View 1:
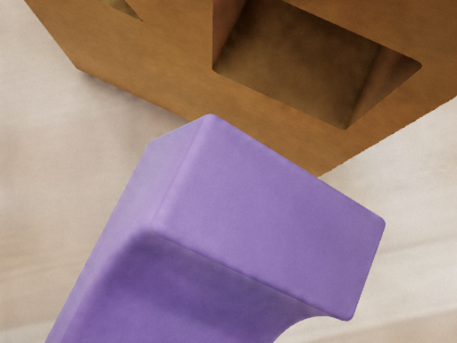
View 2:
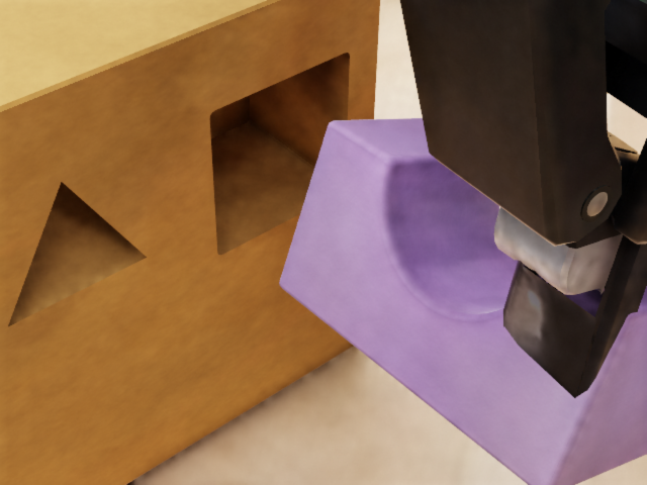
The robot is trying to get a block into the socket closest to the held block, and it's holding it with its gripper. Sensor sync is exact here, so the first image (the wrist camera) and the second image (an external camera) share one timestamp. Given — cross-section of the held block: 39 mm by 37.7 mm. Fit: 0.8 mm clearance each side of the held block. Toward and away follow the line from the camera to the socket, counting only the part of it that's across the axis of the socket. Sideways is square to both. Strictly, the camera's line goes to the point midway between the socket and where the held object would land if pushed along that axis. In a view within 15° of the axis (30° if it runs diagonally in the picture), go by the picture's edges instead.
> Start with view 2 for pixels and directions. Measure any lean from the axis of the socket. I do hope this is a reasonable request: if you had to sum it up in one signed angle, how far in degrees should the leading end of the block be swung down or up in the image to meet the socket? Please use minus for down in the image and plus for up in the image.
+2°
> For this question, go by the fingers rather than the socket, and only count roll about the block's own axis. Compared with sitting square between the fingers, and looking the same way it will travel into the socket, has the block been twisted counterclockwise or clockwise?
clockwise
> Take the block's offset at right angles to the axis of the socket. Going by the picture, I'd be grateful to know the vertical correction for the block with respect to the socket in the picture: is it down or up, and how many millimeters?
Down, 3 mm
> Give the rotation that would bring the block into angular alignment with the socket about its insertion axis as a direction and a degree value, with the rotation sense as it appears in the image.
anticlockwise 22 deg
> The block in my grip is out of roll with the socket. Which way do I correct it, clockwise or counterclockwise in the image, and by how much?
Counterclockwise, by 22°.
